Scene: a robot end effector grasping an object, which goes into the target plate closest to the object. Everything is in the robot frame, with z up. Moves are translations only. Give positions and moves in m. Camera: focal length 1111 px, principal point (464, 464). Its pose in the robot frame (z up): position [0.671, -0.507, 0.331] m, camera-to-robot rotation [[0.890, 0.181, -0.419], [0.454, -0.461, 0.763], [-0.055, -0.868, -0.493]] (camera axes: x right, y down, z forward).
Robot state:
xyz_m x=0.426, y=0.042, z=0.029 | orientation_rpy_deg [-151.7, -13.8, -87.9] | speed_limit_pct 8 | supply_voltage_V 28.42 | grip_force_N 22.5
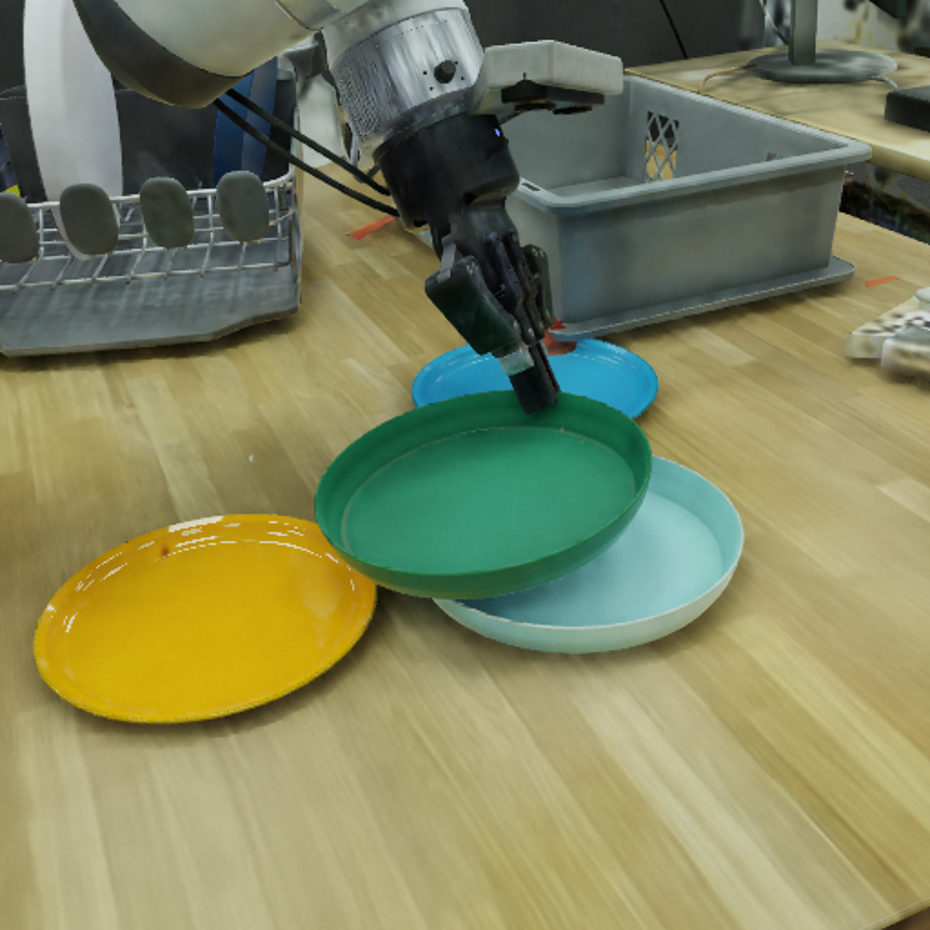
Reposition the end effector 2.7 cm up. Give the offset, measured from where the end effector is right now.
x=0.000, y=0.000, z=0.027
